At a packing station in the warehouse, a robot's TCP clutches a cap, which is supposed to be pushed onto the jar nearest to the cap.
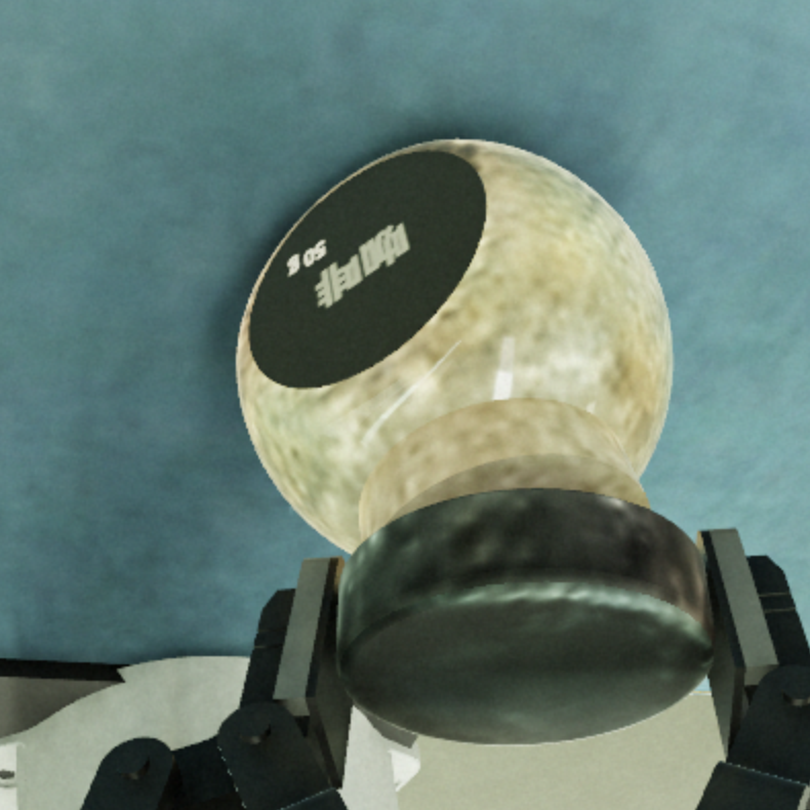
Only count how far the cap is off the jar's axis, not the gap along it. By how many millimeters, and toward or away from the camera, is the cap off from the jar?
2 mm toward the camera.
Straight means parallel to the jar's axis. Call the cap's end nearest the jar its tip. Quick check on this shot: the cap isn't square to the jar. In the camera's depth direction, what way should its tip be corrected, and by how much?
Away from the camera, 3°
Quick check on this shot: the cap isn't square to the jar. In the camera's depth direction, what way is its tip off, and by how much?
Toward the camera, 3°
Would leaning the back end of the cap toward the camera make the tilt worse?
No
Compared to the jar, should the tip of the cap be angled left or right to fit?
Left.
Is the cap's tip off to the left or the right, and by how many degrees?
The right, 11°
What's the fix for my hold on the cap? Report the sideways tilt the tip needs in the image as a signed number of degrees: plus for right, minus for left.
-11°
